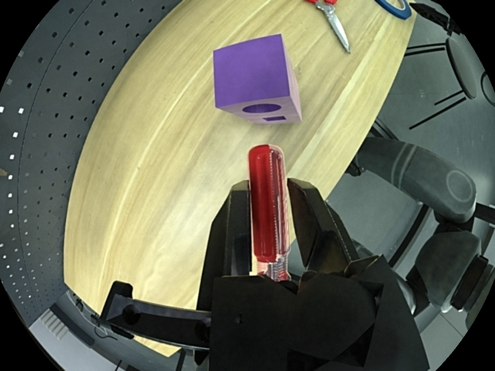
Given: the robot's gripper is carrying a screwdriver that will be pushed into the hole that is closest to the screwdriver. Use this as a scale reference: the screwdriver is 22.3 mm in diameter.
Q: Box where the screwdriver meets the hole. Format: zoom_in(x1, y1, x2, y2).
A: zoom_in(210, 50, 420, 260)
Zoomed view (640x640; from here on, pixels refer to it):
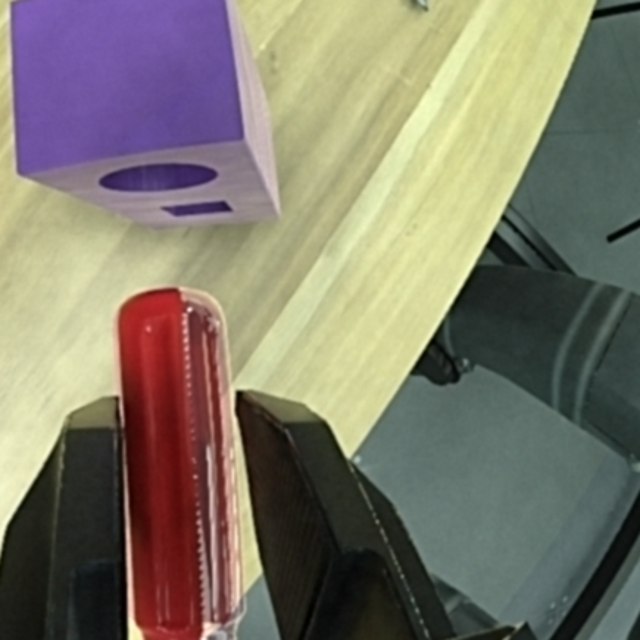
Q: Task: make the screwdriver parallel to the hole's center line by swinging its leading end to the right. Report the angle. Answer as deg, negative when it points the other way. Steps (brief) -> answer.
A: Leading end at (166, 298)
50 mm back along its center line: (183, 555)
If it were straight, that would be at (179, 535)
The difference has a component of 3.5 px to the right
At about 4.94 px/mm, that's 3.5 / 4.94 = 0.7 mm
Its back end leans asin(0.7 / 50) = 1° that way, so its leading end points to the left
So: 1
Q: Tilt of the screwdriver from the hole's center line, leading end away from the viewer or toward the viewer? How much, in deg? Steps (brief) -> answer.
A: If it were straight, the screwdriver would be seen about 89° from end-on
It's seen about 71° from end-on
Its back end leans 89 - 71 = 18° toward the viewer, so its leading end points away from the viewer
So: 18° away
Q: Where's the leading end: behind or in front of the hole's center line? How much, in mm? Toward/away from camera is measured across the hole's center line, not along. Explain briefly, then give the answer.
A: Leading end at (166, 298), hole at (158, 178)
Gap along the axis ≈ 24.7 mm
Pushed straight in, it lands at (156, 177)
Its miss has a component of 1.9 px toward the viewer
Scale that way ≈ 1.16 px/mm
Offset = 1.9 / 1.16 = 1.6 mm
So: 1.6 mm in front
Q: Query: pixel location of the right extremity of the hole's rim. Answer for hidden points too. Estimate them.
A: (218, 175)
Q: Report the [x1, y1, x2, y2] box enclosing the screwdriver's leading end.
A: [119, 281, 212, 312]
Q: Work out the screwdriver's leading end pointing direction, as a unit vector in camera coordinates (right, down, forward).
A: [-0.06, -0.99, 0.12]
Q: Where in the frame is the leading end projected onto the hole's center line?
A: (167, 298)
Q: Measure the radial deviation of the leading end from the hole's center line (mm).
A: 1.7
